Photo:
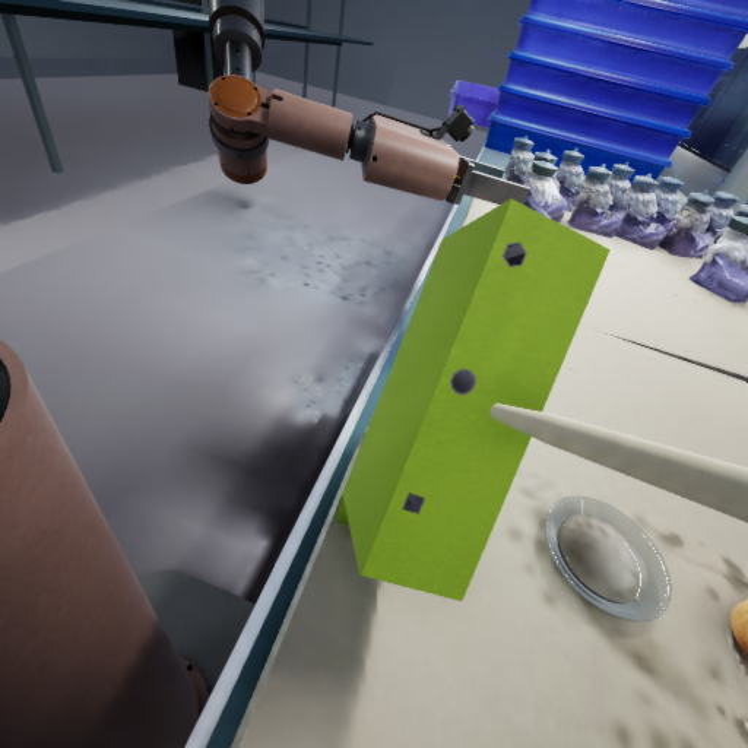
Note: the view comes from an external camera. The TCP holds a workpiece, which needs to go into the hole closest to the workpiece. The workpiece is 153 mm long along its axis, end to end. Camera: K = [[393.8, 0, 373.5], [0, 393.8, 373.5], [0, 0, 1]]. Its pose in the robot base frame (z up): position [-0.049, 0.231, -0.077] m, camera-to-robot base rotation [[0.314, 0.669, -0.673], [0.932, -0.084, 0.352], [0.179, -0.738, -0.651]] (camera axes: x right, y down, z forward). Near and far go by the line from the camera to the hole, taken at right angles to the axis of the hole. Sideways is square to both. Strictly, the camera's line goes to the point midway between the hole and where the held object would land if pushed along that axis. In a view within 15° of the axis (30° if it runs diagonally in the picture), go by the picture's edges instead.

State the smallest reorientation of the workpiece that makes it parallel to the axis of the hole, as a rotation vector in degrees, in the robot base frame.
[1, 3, -1]
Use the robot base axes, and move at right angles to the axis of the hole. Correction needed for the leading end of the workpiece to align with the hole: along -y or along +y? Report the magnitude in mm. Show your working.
Move toward the bottom of the picture ≈ -3.0 mm, along [0.45, -0.43, -0.78]
Move to the far side ≈ -1.4 mm, along [0.40, 0.88, -0.25]
y: -3.0 × -0.43 + -1.4 × 0.88 = 0.1 mm
Answer: +y, 0.1 mm
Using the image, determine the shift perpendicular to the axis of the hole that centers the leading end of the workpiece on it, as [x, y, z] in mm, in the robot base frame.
[-1.9, 0.1, 2.7]
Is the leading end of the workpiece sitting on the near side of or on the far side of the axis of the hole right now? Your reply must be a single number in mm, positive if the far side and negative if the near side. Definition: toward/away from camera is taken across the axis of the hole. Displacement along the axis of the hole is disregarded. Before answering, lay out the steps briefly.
Leading end at (496, 411), hole at (463, 381)
Gap along the axis ≈ 17.6 mm
Pushed straight in, it lands at (462, 395)
Its miss has a component of 5.2 px to the far side
Scale that way ≈ 3.78 px/mm
Offset = 5.2 / 3.78 = 1.4 mm
Answer: +1.4
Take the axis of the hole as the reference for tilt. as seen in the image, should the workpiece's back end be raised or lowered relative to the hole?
it should be lowered.
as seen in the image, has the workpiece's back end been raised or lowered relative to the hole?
it's been raised.
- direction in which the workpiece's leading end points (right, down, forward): [-0.19, -0.07, 0.98]
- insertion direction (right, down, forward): [-0.17, -0.13, 0.98]
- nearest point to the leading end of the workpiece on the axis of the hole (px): (497, 395)
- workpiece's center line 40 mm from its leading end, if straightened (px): (677, 498)
